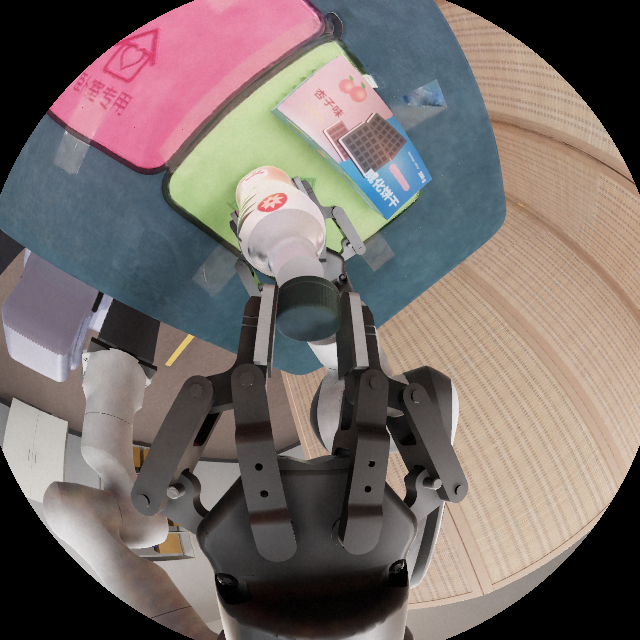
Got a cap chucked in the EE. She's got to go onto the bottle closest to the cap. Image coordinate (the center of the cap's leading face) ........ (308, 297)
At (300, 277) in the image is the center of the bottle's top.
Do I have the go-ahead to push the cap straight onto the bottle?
Not yet. Swing the cap's tail end 17° right and 3° to the near side, pivoting on its leading end. Then slide it straight on.
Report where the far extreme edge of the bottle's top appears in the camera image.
(307, 293)
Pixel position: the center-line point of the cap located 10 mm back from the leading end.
(308, 313)
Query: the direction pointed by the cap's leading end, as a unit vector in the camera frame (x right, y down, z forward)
[-0.04, -0.82, 0.57]
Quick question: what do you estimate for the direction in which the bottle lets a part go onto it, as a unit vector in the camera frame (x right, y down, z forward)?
[-0.30, -0.71, 0.64]
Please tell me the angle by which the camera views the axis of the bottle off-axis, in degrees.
39°
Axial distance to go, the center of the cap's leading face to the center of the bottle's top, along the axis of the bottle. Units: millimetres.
17.1 mm
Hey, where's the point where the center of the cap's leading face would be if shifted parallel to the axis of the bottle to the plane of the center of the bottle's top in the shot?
(299, 277)
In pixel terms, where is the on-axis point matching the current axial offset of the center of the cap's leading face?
(308, 296)
